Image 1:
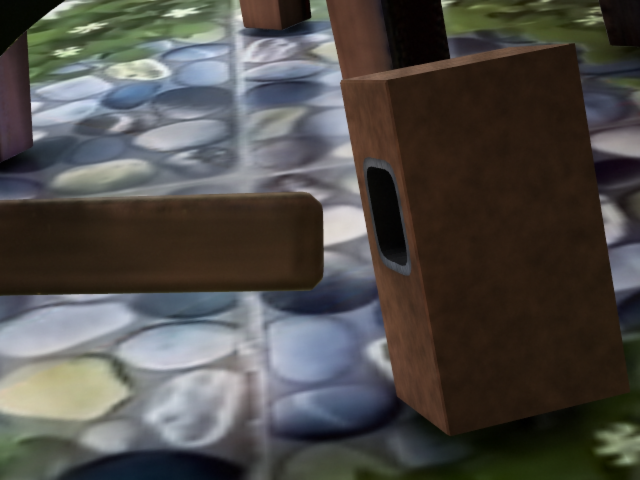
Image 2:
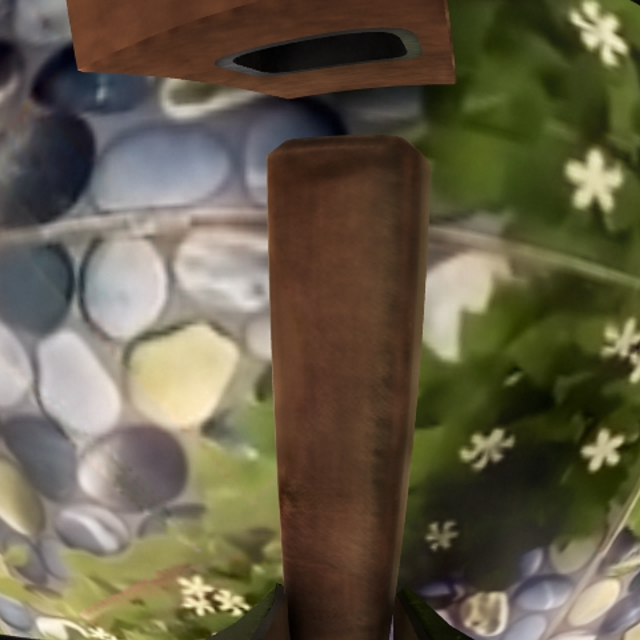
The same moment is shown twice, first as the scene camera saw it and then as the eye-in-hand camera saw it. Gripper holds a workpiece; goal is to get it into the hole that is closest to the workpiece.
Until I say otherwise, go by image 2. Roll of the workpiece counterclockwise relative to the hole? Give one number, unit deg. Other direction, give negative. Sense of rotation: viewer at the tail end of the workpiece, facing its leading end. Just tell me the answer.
2.8
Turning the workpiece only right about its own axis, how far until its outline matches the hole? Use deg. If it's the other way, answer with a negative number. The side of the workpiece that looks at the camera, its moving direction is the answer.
2.8
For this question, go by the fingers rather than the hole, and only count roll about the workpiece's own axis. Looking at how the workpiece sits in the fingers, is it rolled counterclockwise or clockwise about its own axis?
Counterclockwise
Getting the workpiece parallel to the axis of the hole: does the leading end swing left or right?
Left
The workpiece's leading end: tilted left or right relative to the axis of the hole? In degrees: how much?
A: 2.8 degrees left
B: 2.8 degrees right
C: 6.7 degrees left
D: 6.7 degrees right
D
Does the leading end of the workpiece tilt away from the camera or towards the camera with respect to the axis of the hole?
Away
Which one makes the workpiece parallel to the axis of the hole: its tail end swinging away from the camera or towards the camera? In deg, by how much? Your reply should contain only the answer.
Away, 9.5 degrees
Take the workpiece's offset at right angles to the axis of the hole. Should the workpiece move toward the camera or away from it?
toward
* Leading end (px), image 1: [317, 240]
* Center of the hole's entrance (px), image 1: [386, 215]
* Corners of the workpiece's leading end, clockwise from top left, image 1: [310, 195], [324, 198], [324, 287], [311, 278]
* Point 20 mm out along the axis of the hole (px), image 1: [316, 230]
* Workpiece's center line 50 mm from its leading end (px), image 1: [130, 242]
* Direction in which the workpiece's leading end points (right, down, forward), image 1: [0.99, -0.01, 0.14]
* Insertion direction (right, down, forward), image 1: [0.96, -0.21, 0.19]
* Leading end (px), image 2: [352, 145]
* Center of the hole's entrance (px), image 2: [323, 53]
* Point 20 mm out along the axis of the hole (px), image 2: [336, 143]
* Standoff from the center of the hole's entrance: 20.6 mm
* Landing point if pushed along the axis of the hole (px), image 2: [340, 53]
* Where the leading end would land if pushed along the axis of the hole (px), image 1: [390, 224]
